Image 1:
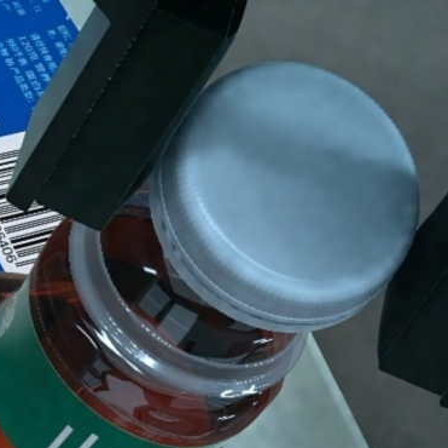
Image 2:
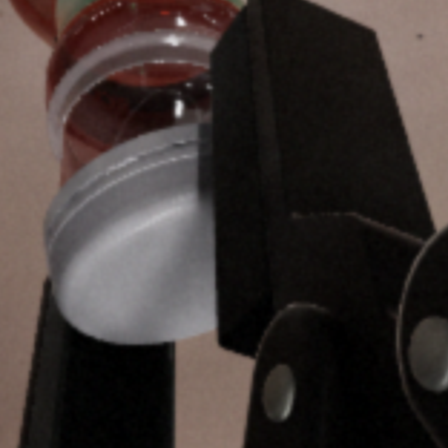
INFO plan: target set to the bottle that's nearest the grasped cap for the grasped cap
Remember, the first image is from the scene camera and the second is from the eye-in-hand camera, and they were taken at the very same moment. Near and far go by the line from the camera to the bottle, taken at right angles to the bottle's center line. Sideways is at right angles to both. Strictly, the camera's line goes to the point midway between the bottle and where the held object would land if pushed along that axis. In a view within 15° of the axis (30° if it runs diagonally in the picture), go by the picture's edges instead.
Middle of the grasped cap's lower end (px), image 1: [274, 207]
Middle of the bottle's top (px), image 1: [233, 229]
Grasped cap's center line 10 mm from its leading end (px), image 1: [298, 181]
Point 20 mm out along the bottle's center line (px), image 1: [295, 156]
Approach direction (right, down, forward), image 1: [-0.45, 0.53, 0.72]
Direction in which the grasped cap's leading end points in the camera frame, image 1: [-0.33, 0.37, 0.87]
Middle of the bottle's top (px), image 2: [166, 187]
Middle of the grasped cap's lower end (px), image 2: [171, 206]
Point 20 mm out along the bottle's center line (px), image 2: [174, 294]
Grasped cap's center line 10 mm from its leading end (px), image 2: [187, 266]
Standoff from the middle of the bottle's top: 7 mm
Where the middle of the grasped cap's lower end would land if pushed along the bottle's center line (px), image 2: [168, 172]
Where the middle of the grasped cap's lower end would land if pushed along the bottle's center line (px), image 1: [252, 233]
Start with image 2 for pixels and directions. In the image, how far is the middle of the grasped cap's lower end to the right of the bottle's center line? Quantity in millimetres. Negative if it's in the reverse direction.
1
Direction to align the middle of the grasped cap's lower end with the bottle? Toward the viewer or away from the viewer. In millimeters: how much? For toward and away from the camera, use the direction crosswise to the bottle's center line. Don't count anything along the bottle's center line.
3 mm away
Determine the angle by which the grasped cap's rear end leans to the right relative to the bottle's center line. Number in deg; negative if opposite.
10
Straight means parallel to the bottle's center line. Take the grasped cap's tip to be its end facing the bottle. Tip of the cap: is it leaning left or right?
Left.
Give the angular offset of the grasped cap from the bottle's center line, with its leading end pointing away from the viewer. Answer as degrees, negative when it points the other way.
-10
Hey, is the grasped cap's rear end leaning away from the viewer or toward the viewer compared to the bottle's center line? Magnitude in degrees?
10 degrees away
